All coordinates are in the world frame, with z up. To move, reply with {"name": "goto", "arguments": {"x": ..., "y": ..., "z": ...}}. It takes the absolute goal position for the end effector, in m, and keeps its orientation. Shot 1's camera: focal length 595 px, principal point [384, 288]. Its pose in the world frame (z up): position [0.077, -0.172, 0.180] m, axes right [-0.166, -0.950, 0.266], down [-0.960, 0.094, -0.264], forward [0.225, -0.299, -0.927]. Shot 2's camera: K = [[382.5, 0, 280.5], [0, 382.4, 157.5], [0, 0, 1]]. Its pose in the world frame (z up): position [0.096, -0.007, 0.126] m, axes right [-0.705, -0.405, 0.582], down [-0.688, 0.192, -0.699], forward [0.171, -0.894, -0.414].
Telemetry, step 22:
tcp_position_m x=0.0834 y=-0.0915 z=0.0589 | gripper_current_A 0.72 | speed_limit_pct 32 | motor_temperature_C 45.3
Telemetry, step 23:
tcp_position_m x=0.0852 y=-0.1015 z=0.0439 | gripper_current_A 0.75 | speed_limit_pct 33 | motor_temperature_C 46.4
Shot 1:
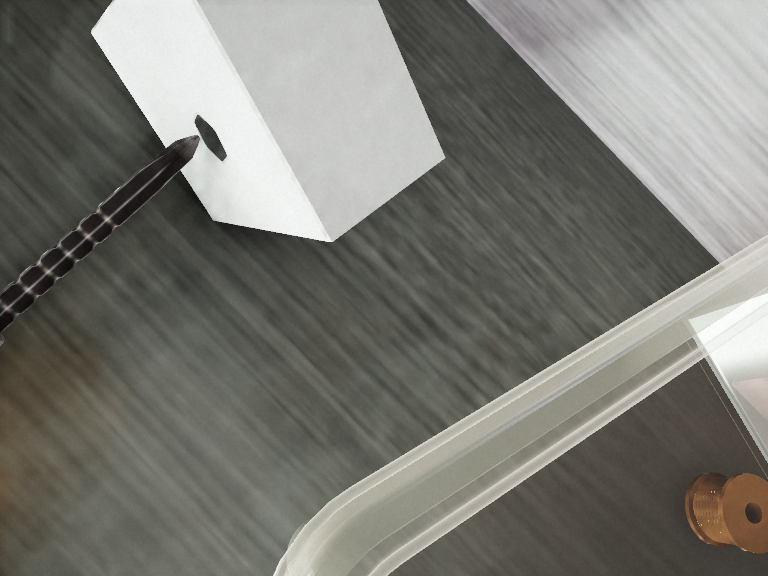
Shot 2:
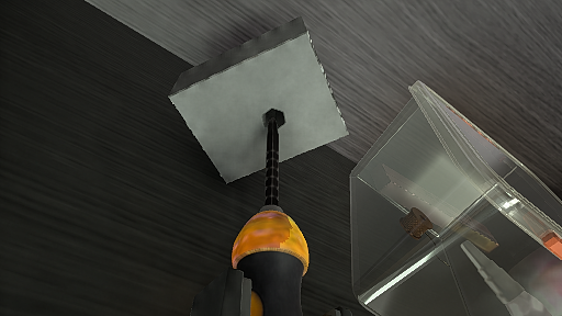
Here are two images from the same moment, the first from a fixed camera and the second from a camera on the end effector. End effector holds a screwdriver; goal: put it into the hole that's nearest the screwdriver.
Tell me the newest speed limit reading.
33%
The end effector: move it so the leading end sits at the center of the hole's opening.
{"name": "goto", "arguments": {"x": 0.0852, "y": -0.1040, "z": 0.0429}}
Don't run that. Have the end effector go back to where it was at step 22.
{"name": "goto", "arguments": {"x": 0.0834, "y": -0.0915, "z": 0.0589}}
